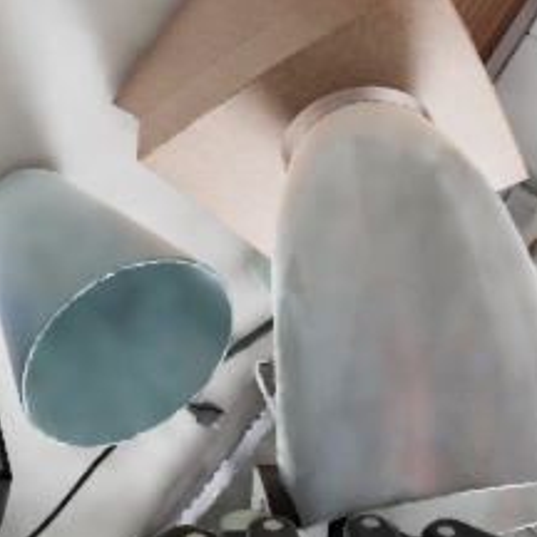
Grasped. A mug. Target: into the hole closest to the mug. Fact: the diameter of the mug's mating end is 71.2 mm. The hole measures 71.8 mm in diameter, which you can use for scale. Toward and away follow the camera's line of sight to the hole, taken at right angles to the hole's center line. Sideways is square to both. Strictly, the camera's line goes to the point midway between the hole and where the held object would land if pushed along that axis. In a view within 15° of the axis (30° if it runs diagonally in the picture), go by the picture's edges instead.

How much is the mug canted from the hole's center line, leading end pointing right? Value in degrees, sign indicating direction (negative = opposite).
1

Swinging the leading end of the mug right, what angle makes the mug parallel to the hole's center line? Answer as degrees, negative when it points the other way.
-1

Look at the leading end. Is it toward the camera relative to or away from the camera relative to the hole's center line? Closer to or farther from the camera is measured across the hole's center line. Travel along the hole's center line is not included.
toward

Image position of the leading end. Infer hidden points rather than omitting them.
[366, 158]

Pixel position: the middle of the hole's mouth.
[360, 151]

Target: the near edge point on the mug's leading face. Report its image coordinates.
[347, 103]

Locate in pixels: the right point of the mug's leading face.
[437, 139]

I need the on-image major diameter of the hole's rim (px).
159 px

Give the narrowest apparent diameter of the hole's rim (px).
116 px

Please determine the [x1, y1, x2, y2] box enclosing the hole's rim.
[280, 86, 436, 205]

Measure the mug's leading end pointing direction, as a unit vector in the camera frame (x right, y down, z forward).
[-0.02, -0.92, 0.40]

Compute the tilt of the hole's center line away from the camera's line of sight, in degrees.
44°

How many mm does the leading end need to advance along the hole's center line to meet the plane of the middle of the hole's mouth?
14.9 mm

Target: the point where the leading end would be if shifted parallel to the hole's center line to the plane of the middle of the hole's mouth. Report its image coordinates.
[358, 135]

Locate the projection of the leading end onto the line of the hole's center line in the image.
[368, 174]
